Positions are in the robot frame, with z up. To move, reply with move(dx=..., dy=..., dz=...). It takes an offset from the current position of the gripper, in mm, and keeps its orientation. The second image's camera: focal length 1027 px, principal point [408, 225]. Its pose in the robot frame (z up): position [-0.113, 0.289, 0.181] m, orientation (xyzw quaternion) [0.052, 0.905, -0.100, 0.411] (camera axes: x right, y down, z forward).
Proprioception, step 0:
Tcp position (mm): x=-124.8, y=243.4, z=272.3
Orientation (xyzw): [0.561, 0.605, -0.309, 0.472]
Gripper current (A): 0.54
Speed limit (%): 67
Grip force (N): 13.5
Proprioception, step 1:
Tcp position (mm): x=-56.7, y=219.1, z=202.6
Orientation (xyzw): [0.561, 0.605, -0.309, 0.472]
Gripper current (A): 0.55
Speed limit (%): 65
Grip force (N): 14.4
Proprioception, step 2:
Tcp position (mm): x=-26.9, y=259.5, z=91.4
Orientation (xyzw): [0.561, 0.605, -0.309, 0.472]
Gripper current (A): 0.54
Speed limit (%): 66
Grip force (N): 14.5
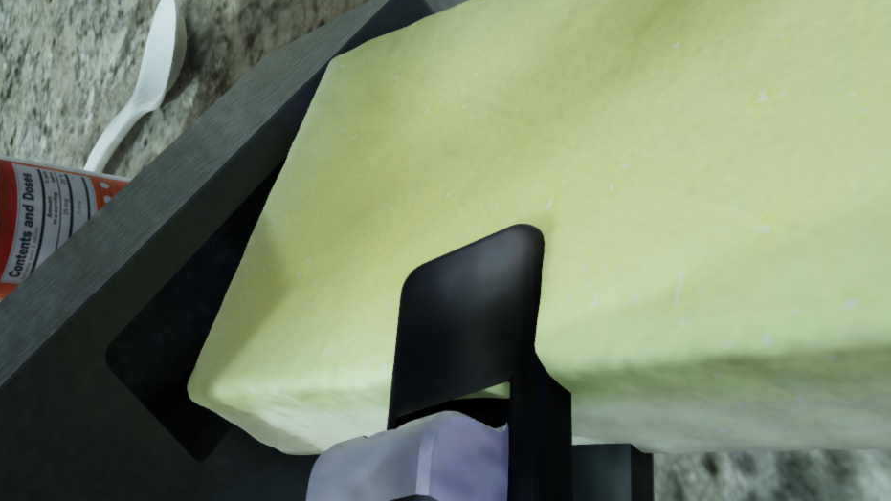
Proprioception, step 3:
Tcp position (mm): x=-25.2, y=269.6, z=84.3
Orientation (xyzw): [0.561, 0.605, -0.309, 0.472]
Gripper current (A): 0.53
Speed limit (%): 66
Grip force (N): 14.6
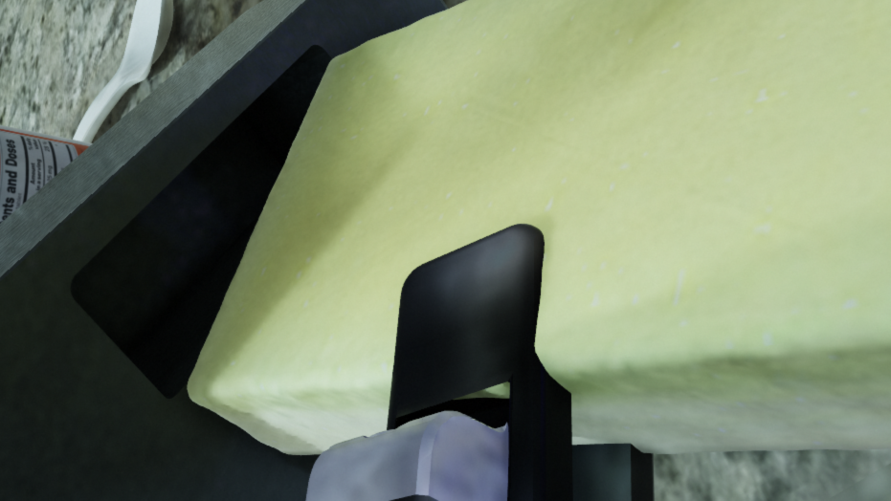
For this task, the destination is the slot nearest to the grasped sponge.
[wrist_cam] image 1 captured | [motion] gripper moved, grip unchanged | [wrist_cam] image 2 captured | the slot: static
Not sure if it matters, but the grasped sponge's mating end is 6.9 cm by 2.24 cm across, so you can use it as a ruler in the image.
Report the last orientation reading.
[0.561, 0.605, -0.309, 0.472]
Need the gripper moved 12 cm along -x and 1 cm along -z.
move(dx=-120.0, dy=0.0, dz=-10.0)
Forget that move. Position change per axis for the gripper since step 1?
x=31.5, y=50.5, z=-118.3
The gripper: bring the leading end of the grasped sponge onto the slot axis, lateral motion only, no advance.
move(dx=0.0, dy=-9.0, dz=3.4)
